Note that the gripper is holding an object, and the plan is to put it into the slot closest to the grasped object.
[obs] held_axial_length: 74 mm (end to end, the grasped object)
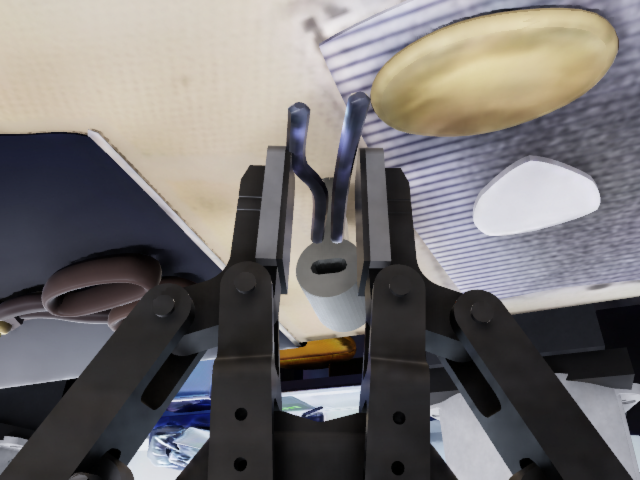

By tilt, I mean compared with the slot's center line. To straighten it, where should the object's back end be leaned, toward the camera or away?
It should be leaned away from the camera.
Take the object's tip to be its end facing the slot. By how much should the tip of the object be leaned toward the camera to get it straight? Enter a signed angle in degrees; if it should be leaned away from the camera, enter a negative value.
8°
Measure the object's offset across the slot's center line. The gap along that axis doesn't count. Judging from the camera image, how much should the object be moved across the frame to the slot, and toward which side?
2.9 mm toward the left
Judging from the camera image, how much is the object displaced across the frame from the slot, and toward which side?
2.9 mm toward the right
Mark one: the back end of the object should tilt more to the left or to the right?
left
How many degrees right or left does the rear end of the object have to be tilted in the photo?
13° left.
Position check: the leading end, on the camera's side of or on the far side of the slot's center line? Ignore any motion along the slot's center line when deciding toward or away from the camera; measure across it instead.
far side
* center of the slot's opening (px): (328, 266)
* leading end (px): (326, 240)
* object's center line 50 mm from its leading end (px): (336, 156)
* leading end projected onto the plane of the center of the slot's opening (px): (333, 258)
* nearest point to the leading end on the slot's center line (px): (321, 248)
